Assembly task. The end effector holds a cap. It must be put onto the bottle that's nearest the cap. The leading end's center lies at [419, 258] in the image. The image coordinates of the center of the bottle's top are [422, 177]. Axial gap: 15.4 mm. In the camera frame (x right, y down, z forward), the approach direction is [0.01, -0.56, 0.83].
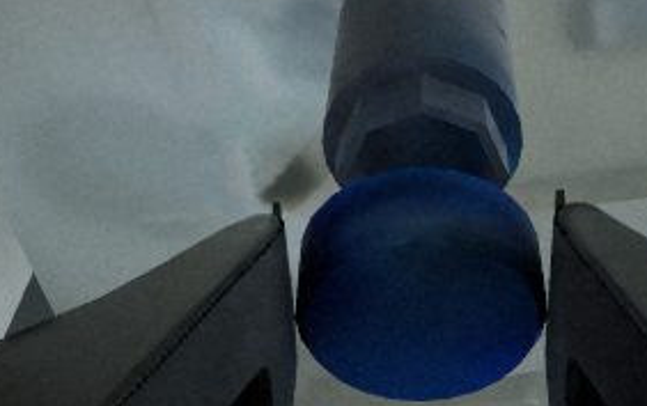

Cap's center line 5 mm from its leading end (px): [420, 292]
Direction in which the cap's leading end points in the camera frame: [-0.02, -0.64, 0.77]
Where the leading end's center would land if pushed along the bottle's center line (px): [420, 177]
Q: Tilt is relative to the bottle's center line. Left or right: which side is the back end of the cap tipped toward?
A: Right
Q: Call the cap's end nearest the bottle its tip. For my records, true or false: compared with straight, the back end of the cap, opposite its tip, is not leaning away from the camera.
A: False
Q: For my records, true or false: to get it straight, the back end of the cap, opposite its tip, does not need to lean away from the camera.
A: True
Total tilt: 6°
